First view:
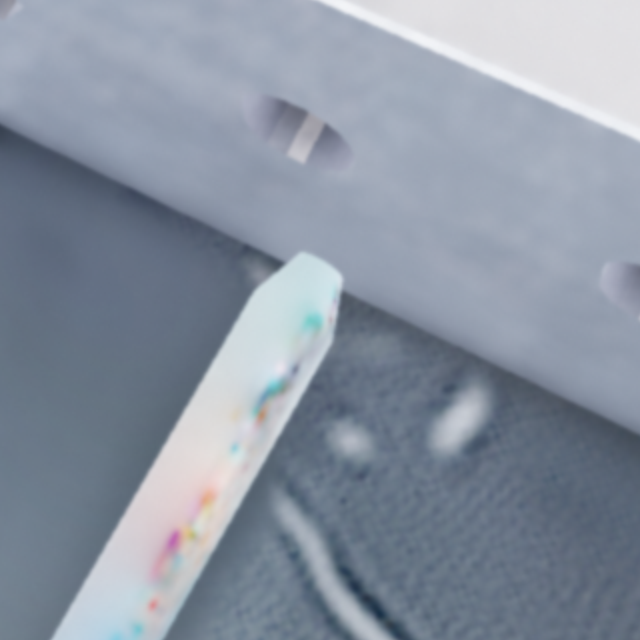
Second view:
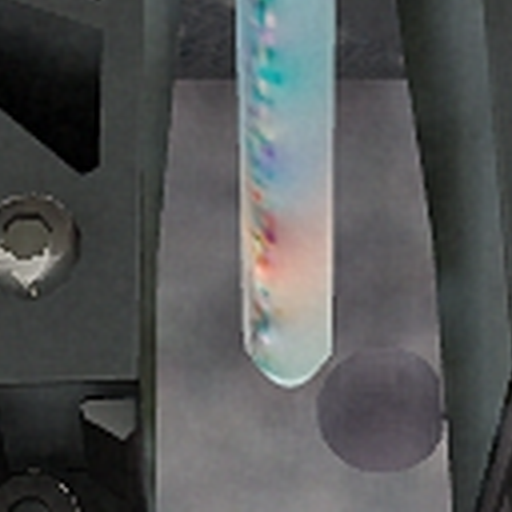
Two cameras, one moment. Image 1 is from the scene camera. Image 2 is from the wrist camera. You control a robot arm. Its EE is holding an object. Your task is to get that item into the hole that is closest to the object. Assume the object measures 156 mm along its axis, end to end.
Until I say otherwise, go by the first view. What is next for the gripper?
Swing the object's rear end 3° right and 5° towards the camera, pivoting on its leading end. Shift the object 6.9 mm left and 1.6 mm away from the camera. Then push it straight in.
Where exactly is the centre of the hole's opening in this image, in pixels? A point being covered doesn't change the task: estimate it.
(294, 132)
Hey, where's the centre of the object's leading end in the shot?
(320, 266)
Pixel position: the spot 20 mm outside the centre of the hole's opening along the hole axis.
(183, 339)
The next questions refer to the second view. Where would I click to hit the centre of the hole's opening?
(383, 409)
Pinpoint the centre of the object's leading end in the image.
(290, 363)
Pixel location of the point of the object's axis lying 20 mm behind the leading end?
(289, 228)
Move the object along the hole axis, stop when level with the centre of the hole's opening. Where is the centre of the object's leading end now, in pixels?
(297, 414)
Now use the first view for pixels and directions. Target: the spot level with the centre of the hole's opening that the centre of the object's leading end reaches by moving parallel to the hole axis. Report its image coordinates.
(372, 166)
